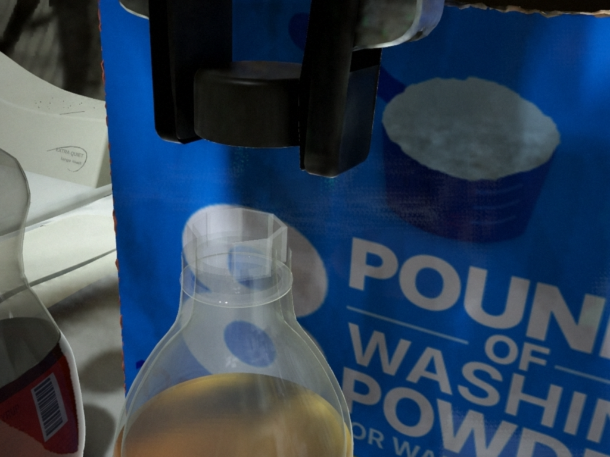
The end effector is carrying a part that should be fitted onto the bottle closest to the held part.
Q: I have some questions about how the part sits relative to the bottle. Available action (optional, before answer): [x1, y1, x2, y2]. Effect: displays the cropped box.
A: [140, 0, 500, 360]
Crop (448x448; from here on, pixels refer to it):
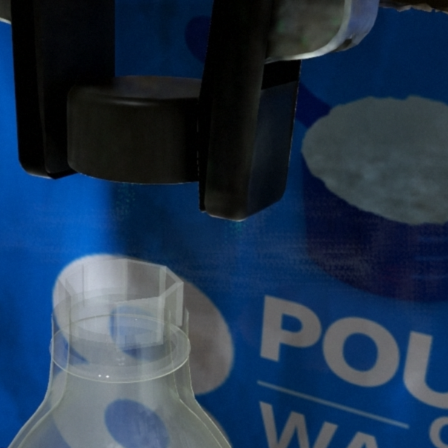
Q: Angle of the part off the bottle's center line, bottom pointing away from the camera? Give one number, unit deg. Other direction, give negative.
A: 0
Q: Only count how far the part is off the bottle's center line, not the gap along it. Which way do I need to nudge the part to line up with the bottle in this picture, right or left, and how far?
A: Left, 6 mm
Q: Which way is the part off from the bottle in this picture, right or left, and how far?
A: Right, 6 mm
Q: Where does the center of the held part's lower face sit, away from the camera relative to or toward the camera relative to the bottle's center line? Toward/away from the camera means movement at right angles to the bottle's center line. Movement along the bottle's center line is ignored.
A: Toward
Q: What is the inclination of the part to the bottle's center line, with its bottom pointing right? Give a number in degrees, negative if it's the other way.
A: 1
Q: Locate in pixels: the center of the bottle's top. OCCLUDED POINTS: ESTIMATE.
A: (120, 279)
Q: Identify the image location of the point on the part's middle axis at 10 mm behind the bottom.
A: (153, 105)
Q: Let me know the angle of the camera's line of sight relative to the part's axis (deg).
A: 76 deg
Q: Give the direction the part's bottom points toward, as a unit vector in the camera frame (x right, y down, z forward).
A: [-0.03, 0.92, 0.38]
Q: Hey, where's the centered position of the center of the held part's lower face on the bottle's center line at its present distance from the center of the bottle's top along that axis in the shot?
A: (122, 152)
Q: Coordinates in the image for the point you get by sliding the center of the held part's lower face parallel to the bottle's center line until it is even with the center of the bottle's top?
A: (149, 294)
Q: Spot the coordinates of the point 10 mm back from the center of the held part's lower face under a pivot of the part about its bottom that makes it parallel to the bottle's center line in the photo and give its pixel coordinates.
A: (154, 105)
